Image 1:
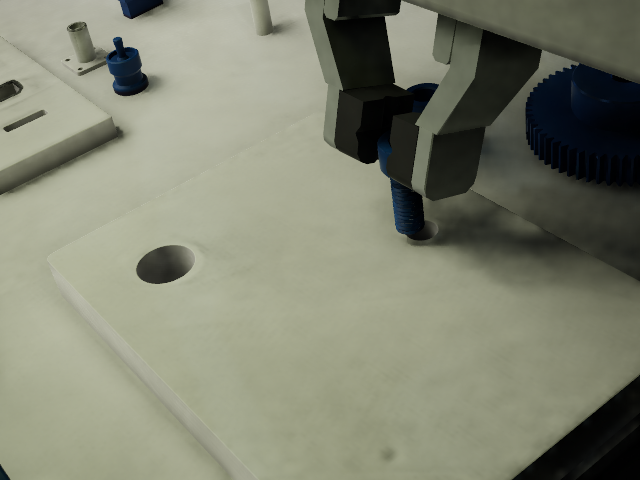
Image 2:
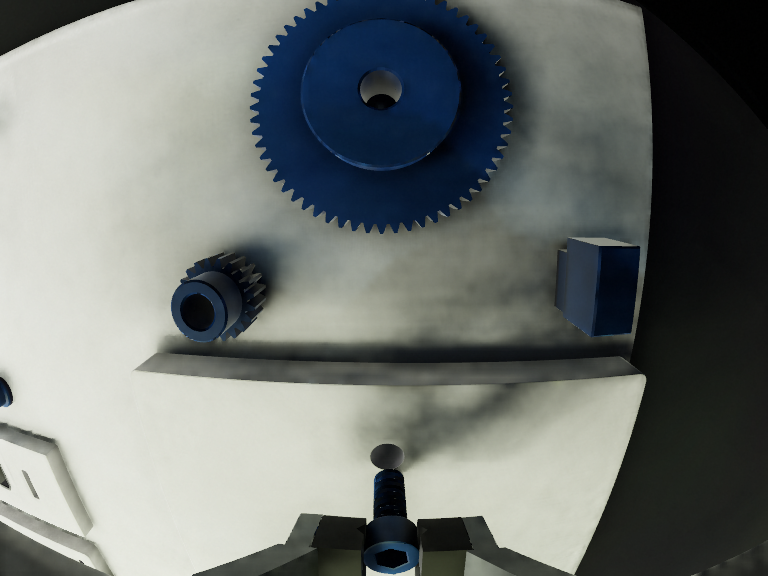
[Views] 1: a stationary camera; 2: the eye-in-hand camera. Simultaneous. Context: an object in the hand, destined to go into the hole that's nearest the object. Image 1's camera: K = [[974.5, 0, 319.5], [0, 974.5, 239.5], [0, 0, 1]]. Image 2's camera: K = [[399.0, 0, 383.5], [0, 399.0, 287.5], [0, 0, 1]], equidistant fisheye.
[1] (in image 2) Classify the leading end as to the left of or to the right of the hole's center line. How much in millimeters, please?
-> right, 0.3 mm

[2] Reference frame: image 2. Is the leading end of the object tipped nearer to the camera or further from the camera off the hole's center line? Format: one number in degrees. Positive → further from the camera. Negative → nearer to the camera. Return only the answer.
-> 0

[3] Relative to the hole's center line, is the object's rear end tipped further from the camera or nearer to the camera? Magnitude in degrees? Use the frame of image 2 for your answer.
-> 0 deg

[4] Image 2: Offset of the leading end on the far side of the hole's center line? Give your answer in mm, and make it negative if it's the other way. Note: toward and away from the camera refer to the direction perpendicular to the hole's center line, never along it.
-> +4.3
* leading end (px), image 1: (410, 225)
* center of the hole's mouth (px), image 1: (421, 229)
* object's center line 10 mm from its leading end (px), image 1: (407, 196)
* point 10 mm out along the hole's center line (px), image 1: (418, 201)
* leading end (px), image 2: (388, 478)
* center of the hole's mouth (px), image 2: (387, 457)
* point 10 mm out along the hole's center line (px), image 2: (387, 480)
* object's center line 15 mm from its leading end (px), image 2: (390, 517)
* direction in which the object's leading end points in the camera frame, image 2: [-0.01, -0.23, 0.97]
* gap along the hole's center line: 4.3 mm
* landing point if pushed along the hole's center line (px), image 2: (388, 469)
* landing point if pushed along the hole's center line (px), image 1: (411, 237)
